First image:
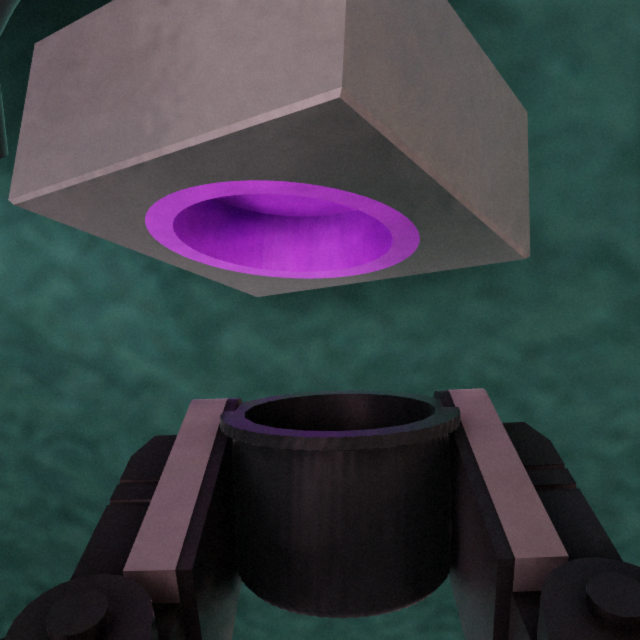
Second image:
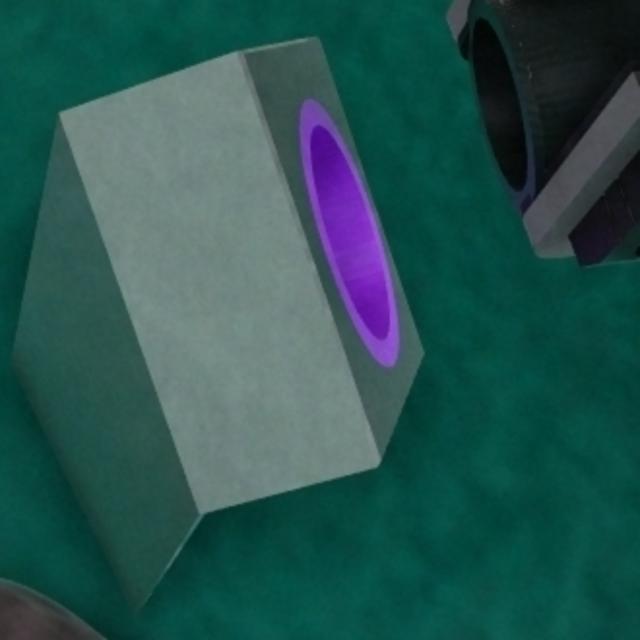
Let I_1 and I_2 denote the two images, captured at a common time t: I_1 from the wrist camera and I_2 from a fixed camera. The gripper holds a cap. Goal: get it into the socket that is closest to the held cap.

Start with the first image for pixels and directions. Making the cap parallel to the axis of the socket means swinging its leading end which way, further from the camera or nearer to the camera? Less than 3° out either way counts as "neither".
Further
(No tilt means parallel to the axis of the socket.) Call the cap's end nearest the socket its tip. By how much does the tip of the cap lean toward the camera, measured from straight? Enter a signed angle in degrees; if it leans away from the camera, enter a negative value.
17°
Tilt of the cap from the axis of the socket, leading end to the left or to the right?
Left
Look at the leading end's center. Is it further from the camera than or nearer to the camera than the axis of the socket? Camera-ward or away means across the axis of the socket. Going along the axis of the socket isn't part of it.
Nearer
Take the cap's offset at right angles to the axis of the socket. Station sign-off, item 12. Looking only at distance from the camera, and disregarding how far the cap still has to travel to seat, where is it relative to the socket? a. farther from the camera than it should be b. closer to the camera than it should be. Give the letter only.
b
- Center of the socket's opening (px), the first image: (283, 238)
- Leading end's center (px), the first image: (339, 409)
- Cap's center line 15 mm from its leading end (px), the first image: (342, 520)
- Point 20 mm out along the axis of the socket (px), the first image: (274, 370)
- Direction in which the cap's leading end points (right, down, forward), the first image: [-0.03, -1.00, -0.06]
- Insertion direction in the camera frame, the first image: [0.05, -0.97, 0.23]
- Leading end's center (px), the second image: (498, 105)
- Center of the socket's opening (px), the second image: (351, 231)
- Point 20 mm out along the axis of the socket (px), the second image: (483, 191)
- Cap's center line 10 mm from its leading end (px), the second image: (566, 89)
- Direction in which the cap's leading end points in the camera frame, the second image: [-0.97, 0.23, -0.07]
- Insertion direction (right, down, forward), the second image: [-0.93, 0.29, 0.22]
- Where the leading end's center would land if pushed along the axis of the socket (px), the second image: (328, 159)
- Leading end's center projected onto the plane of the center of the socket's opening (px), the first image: (347, 228)
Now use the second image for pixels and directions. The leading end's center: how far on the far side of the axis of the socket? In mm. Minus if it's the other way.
-0.2
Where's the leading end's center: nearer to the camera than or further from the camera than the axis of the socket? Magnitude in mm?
Nearer, 0.2 mm
